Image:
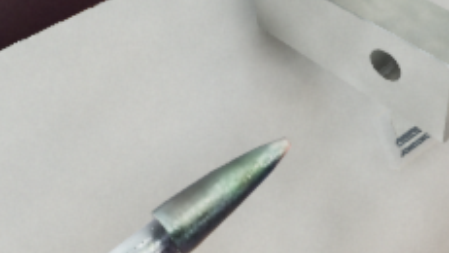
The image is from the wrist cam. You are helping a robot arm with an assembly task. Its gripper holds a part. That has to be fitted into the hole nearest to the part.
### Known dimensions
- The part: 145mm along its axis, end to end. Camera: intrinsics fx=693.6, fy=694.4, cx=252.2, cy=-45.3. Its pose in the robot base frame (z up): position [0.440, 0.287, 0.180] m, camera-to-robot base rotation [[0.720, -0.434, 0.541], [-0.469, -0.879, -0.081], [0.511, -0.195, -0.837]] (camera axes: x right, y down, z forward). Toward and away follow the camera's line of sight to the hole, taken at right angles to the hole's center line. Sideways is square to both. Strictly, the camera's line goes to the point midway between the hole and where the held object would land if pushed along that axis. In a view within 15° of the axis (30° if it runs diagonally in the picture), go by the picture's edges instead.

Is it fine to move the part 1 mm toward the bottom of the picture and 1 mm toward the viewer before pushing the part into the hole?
Not yet. Tilt the part's tail end 8 degrees toward the viewer, pivoting on its leading end. Then make that move, and push it straight in.
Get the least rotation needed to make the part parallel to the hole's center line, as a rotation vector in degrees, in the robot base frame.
[0, 8, -2]
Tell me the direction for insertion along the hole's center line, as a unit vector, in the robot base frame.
[1.00, 0.00, 0.00]
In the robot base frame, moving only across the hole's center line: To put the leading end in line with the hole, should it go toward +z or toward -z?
+z
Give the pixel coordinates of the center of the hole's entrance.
(385, 65)
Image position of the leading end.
(287, 141)
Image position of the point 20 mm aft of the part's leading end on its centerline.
(207, 205)
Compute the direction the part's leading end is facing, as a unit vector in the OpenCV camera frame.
[0.77, -0.48, 0.42]
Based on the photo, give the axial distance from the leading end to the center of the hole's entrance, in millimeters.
30 mm
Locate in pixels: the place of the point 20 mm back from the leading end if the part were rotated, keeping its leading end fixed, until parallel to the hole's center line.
(212, 204)
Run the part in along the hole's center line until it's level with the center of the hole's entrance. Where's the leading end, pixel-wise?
(380, 63)
